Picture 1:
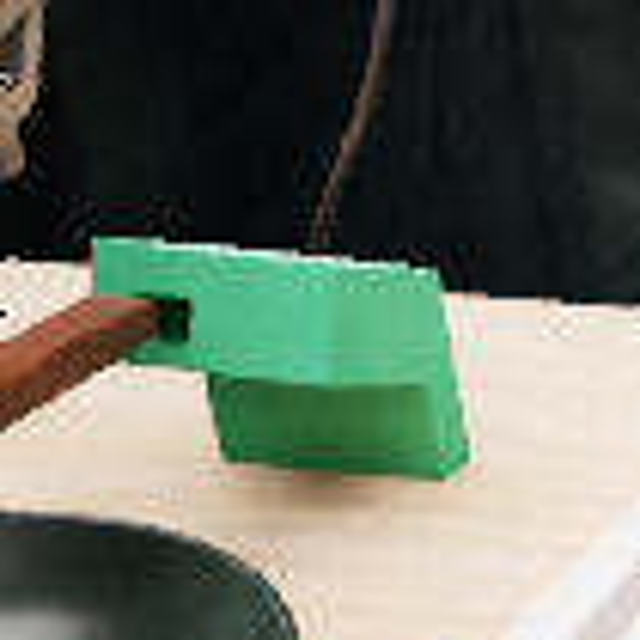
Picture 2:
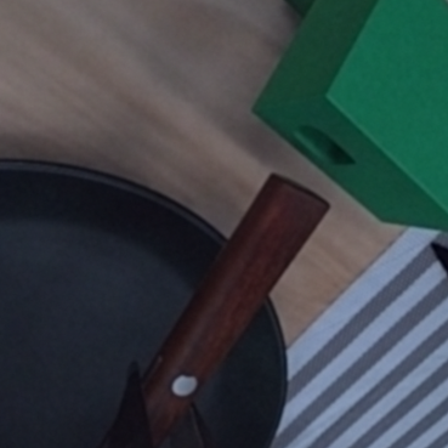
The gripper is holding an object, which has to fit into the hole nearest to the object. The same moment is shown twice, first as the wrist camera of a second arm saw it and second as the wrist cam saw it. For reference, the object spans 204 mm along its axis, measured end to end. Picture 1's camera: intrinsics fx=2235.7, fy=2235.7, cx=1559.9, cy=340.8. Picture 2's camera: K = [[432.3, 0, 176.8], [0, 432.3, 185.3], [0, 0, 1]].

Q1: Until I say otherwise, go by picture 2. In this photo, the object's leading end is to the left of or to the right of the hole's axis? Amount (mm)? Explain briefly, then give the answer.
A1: Leading end at [301, 184], hole at [321, 145]
Gap along the axis ≈ 12.0 mm
Pushed straight in, it lands at [322, 145]
Its miss has a component of 0.9 px to the right
Scale that way ≈ 3.98 px/mm
Offset = 0.9 / 3.98 = 0.2 mm
Final answer: 0.2 mm right
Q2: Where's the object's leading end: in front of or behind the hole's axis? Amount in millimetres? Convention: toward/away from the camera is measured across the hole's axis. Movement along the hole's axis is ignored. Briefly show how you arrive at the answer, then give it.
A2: Picture 2: leading end at [301, 184], hole at [321, 145]
Picture 1: leading end at [119, 315], hole at [155, 318]
Let g be the gap along the axis, d the offset away from picture 2's camera, and s the offset to the right in picture 2
s ≈ 0.2 mm
In picture 2 it looks 10.8 mm out along the axis: 0.91 g + 0.4 d = 10.8
In picture 1 it looks -0.5 mm across the axis (down is positive): 0.86 d - 0.51 s = -0.5
Solving: g = 12.1 mm, d = -0.5 mm
Final answer: 0.5 mm in front
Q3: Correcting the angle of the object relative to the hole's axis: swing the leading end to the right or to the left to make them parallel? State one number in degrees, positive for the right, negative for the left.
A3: -5
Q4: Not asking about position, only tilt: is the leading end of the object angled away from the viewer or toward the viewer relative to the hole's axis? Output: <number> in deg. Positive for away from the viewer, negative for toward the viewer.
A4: -20
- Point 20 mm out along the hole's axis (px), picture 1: [94, 317]
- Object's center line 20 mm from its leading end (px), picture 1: [67, 345]
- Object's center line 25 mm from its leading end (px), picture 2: [248, 264]
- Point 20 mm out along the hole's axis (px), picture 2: [286, 211]
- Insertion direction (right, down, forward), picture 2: [0.51, -0.84, 0.18]
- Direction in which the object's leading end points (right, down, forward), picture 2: [0.51, -0.84, -0.18]
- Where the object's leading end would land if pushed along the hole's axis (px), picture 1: [155, 316]
